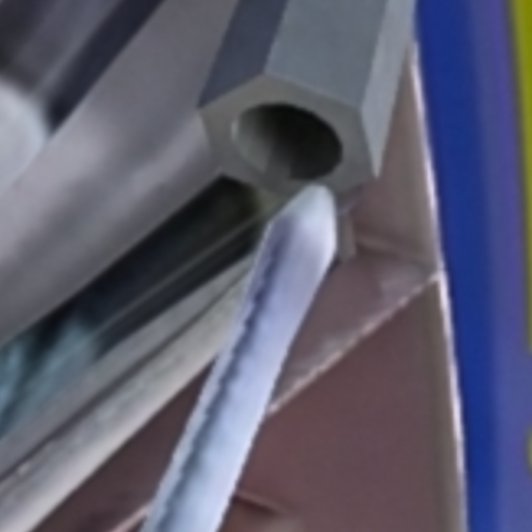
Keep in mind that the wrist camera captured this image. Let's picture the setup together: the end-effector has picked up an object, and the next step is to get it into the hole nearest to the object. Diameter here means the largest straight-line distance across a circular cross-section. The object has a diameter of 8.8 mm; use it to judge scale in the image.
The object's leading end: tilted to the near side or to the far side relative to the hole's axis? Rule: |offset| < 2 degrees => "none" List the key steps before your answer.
If it were straight, the object would be seen about 51° from end-on
It's seen about 47° from end-on
Its tail end leans 51 - 47 = 4° to the near side, so its leading end points to the far side
Final answer: far side
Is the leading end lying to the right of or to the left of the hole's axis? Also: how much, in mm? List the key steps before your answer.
Leading end at [318, 195], hole at [287, 143]
Gap along the axis ≈ 3.2 mm
Pushed straight in, it lands at [323, 177]
Its miss has a component of 44.4 px right
Scale that way ≈ 7.9 px/mm
Offset = 44.4 / 7.9 = 5.6 mm
Final answer: 5.6 mm right
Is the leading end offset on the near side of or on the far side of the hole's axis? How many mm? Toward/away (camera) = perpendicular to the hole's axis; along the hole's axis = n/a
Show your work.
Leading end at [318, 195], hole at [287, 143]
Gap along the axis ≈ 3.2 mm
Pushed straight in, it lands at [323, 177]
Its miss has a component of 22.9 px to the far side
Scale that way ≈ 5.1 px/mm
Offset = 22.9 / 5.1 = 4.5 mm
Final answer: 4.5 mm to the far side
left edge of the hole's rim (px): [232, 127]
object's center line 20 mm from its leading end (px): [270, 313]
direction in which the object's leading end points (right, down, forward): [0.37, -0.82, 0.44]
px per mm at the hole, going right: 8.0
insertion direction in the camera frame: [0.28, -0.87, 0.39]
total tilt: 7 degrees
